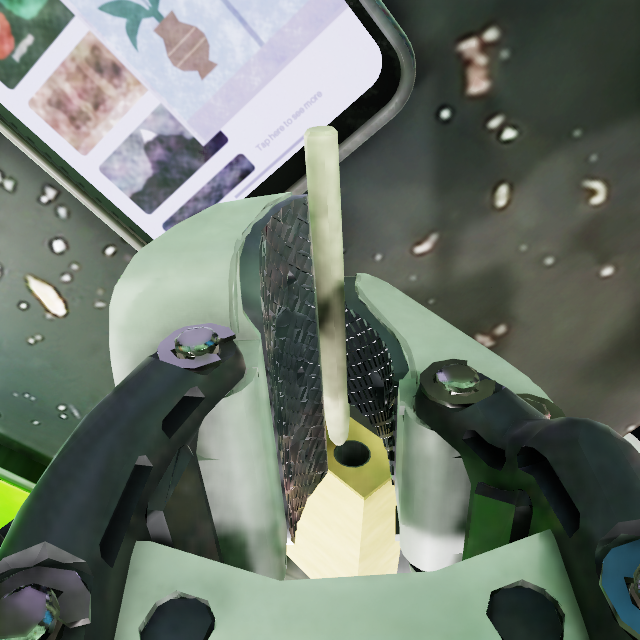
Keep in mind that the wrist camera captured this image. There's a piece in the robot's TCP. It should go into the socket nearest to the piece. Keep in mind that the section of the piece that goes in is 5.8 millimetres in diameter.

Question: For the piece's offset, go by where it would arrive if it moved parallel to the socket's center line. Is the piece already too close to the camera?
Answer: No
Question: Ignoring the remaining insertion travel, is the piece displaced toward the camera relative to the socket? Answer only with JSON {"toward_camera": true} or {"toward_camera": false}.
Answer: {"toward_camera": false}
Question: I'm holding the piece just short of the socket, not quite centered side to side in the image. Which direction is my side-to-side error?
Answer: Leftward.
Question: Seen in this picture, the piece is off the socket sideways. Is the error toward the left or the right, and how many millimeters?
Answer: Toward the left, 3.2 mm
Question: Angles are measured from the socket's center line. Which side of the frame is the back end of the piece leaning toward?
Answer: Left
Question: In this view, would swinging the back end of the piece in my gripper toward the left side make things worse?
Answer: Yes
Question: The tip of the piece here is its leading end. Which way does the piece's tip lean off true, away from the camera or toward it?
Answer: Toward
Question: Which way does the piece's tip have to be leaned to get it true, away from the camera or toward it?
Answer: Away
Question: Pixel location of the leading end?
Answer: [339, 442]
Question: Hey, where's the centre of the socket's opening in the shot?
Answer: [352, 453]
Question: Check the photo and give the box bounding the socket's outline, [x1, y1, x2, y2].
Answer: [335, 441, 369, 466]
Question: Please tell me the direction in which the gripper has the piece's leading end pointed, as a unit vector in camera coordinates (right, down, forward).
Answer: [0.06, 0.86, 0.51]
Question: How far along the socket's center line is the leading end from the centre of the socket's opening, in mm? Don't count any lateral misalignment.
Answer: 1.9 mm
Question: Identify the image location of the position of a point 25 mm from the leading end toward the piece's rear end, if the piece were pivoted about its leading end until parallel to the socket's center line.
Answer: [343, 356]
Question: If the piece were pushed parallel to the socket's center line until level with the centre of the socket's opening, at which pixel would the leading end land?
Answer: [338, 448]
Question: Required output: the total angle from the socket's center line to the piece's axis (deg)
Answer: 5
